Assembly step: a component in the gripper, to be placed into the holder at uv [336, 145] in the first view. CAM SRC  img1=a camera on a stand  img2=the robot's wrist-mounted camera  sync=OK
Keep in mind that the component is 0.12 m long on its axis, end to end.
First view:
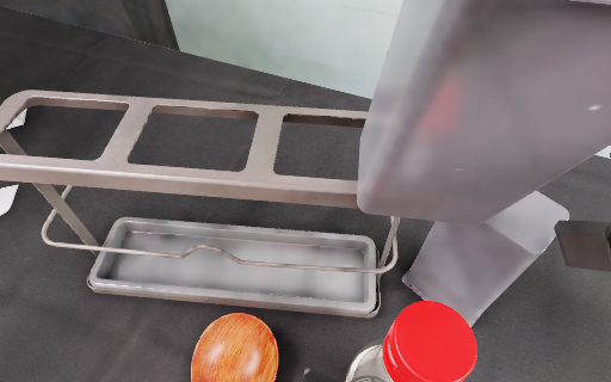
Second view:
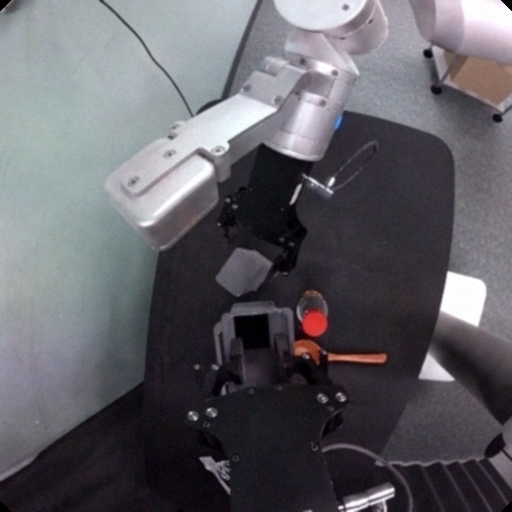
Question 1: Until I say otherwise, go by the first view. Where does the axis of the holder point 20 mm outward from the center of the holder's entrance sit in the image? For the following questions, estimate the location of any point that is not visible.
x=339, y=116
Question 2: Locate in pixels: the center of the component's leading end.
x=420, y=176
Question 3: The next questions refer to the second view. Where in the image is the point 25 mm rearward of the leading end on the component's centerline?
x=252, y=329
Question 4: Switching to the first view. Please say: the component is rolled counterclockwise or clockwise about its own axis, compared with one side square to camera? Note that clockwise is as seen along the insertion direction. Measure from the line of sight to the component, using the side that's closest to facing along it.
Counterclockwise
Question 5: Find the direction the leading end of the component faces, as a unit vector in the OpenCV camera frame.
[-0.03, 0.37, 0.93]
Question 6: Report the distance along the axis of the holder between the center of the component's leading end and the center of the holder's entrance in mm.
7.7 mm
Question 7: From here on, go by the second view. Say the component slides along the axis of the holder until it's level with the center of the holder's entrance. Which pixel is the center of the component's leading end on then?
x=252, y=324
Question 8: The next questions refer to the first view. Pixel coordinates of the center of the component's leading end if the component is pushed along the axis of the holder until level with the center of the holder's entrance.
x=416, y=186
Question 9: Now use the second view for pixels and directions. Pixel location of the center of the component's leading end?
x=251, y=325
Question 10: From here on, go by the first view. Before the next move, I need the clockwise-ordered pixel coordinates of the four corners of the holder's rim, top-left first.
x=283, y=113, x=394, y=120, x=398, y=184, x=271, y=174
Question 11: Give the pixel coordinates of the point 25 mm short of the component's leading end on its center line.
x=439, y=151
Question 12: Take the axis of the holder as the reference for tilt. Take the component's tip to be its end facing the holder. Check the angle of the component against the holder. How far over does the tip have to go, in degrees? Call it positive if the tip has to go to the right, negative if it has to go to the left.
+6°
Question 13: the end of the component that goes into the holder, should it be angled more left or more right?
right
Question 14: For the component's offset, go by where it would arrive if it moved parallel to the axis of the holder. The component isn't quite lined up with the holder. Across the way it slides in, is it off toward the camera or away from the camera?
toward
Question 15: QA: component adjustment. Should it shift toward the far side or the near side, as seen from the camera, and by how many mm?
Far side, 16.5 mm
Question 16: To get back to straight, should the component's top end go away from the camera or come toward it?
Away
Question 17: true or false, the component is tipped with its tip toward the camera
false
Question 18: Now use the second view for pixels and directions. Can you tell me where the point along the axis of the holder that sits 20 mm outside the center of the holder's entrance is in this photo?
x=233, y=360
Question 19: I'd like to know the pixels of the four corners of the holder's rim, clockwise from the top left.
x=217, y=331, x=252, y=331, x=256, y=376, x=223, y=375
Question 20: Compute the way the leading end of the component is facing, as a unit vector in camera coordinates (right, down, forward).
[-0.07, 0.11, 0.99]
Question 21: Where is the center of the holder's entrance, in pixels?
x=237, y=354
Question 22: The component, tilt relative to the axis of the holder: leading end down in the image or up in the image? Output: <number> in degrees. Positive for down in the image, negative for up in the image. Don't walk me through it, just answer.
5
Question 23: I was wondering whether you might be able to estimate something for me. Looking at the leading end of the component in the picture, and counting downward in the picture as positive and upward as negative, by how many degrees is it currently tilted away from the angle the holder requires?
+5°
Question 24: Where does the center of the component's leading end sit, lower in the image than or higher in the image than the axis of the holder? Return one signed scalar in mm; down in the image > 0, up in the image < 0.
-41.5
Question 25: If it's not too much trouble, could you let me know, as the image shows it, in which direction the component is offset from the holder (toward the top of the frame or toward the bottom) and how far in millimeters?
Toward the top of the frame, 41.5 mm
